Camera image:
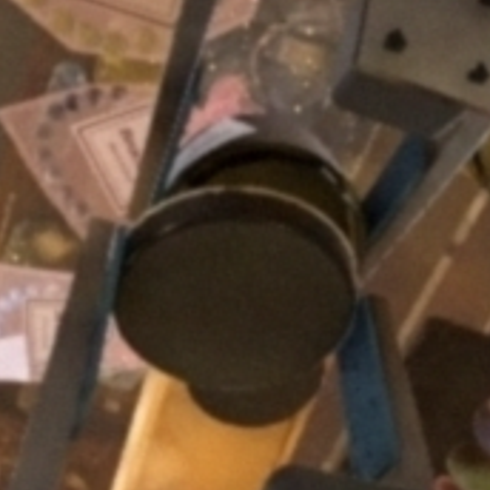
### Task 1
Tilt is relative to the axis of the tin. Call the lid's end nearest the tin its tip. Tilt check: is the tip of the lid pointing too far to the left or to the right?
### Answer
right

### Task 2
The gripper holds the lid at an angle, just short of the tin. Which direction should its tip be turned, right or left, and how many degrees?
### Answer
Left, 6 degrees

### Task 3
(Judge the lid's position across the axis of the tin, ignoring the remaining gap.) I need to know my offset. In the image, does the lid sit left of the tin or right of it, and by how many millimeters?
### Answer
Left of it, 10.3 mm

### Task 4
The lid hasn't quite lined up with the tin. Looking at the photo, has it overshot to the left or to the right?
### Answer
It has overshot to the left.

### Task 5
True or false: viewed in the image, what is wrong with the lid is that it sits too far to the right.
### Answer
False

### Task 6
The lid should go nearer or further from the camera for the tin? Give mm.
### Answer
Nearer, 1.6 mm.

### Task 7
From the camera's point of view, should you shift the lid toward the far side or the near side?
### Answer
The near side

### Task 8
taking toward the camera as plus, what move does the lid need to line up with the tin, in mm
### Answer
+1.6 mm

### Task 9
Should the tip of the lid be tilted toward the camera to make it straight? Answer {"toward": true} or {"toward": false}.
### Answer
{"toward": false}
